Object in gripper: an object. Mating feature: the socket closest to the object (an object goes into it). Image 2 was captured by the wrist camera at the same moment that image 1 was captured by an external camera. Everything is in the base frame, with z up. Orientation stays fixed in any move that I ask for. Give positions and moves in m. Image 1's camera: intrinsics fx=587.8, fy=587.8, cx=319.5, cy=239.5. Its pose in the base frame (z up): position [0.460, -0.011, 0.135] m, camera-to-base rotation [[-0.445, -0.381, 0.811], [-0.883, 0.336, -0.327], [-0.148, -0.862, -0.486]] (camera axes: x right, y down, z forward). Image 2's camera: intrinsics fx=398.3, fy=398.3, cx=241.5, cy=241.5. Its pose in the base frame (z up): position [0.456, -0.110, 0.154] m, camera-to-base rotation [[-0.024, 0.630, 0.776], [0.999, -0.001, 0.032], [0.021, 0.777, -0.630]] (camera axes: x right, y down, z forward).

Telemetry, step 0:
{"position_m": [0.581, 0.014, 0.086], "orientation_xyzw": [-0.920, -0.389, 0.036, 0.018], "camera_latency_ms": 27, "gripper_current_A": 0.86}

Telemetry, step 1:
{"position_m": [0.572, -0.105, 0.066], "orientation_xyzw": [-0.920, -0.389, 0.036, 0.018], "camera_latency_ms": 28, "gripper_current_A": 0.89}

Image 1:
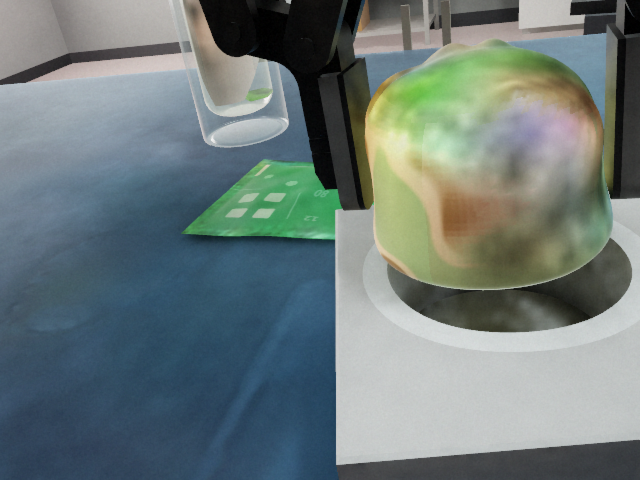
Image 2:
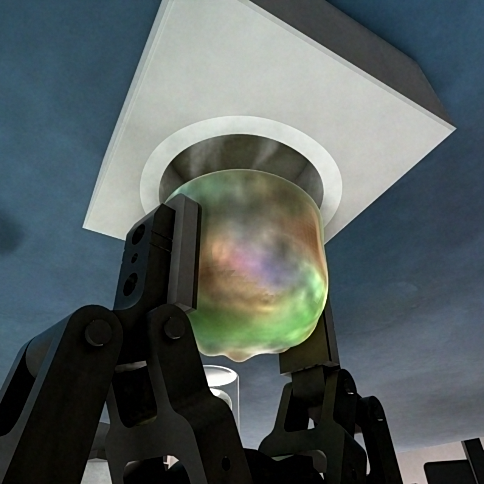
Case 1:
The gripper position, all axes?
[0.572, -0.105, 0.066]
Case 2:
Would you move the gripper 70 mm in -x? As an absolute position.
[0.502, -0.105, 0.066]
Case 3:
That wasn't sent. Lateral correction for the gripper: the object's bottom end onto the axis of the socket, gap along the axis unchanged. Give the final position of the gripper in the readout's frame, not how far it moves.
[0.566, -0.104, 0.066]
